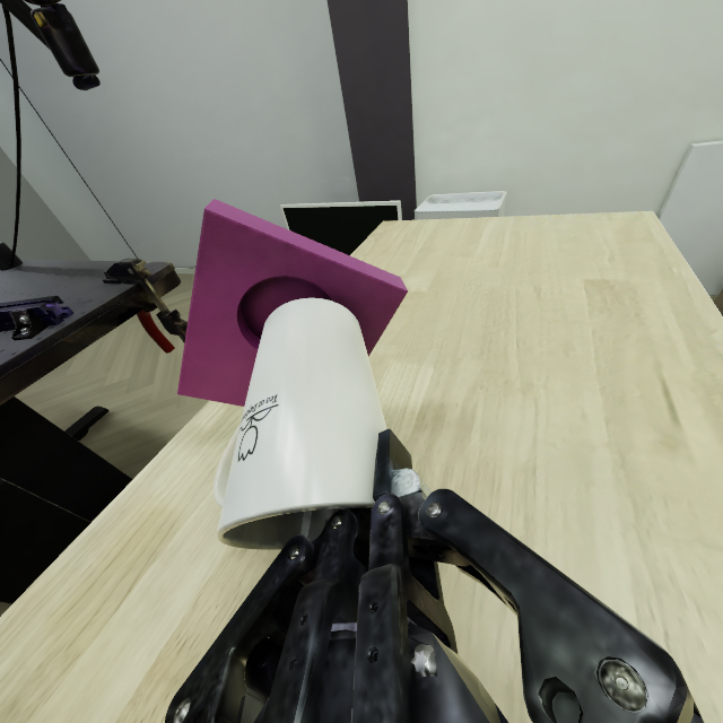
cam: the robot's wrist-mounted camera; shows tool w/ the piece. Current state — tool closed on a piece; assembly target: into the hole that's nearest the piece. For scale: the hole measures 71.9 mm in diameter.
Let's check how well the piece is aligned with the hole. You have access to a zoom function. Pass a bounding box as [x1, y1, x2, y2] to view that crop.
[80, 260, 530, 710]
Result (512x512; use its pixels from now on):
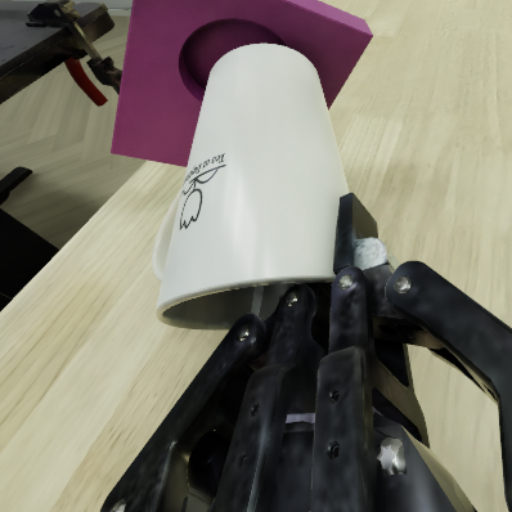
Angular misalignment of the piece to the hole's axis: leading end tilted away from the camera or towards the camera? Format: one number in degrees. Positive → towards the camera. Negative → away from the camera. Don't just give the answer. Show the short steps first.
If it were straight, the piece would be seen about 35° from end-on
It's seen about 46° from end-on
Its tail end leans 46 - 35 = 11° away from the camera, so its leading end points towards the camera
Final answer: 11
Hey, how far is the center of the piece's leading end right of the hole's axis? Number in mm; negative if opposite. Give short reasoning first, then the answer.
Leading end at (266, 83), hole at (238, 71)
Gap along the axis ≈ 9.5 mm
Pushed straight in, it lands at (265, 75)
Its miss has a component of 27.8 px right
Scale that way ≈ 1.57 px/mm
Offset = 27.8 / 1.57 = 17.7 mm
Final answer: 17.7
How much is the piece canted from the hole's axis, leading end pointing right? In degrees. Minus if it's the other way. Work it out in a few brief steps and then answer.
Leading end at (266, 83)
50 mm back along its center line: (266, 149)
If it were straight, that would be at (267, 137)
The difference has a component of 0.9 px left
At about 1.88 px/mm, that's 0.9 / 1.88 = 0.5 mm
Its tail end leans asin(0.5 / 50) = 1° that way, so its leading end points right
Final answer: 1
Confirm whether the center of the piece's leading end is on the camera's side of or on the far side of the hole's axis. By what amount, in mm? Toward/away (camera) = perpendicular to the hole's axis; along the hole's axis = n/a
Far side, 2.2 mm
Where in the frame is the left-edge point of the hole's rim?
(178, 68)
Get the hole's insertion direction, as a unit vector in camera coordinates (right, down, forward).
[-0.14, -0.64, 0.75]
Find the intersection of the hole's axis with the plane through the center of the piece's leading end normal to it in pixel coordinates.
(237, 79)
